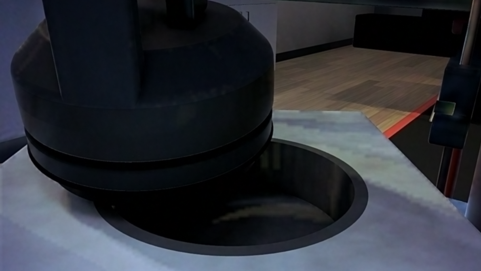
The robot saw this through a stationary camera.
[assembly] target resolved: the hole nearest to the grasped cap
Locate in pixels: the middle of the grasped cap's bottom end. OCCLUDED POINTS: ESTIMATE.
(158,141)
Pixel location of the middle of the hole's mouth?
(233,178)
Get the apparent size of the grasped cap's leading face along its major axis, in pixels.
212 px
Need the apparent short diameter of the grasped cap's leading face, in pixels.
107 px
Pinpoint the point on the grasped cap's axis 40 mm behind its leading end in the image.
(146,25)
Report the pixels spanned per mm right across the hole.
3.0
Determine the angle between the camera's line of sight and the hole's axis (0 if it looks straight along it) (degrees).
65 deg
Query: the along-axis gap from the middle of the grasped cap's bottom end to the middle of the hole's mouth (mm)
9.4 mm
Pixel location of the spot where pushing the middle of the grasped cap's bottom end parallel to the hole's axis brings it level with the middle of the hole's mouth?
(159,167)
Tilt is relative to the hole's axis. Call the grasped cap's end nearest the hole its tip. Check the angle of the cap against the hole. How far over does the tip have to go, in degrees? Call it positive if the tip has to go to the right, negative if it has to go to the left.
-2°
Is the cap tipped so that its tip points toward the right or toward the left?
Its tip points toward the right.
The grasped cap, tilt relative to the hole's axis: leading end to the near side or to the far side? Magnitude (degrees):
far side, 11 deg
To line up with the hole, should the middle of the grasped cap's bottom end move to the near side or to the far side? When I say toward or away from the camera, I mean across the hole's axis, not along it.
near side
